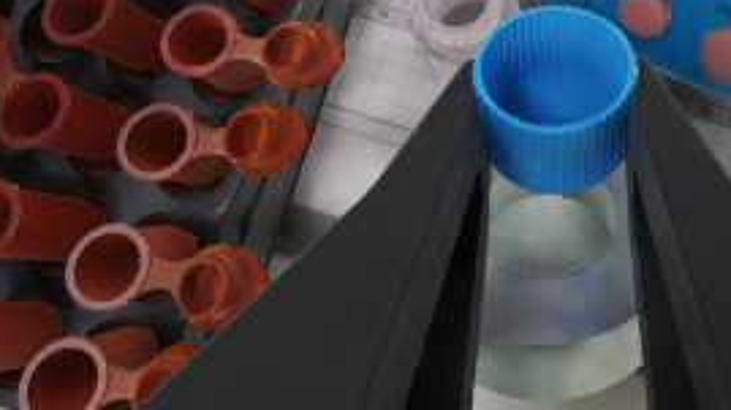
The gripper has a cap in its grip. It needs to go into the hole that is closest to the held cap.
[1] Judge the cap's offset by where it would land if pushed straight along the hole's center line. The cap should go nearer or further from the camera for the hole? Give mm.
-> Further, 11 mm.
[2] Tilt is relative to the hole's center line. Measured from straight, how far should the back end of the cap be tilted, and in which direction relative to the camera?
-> 12.0°, away from the camera
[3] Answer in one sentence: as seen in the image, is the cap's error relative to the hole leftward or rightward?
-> Its error is rightward.
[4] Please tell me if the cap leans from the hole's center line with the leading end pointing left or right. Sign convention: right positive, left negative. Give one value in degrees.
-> +1.0
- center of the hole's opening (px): (546, 214)
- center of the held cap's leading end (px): (557, 129)
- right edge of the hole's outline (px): (615, 212)
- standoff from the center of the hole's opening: 29 mm
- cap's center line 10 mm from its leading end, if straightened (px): (556, 73)
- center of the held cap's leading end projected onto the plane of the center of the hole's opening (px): (558, 269)
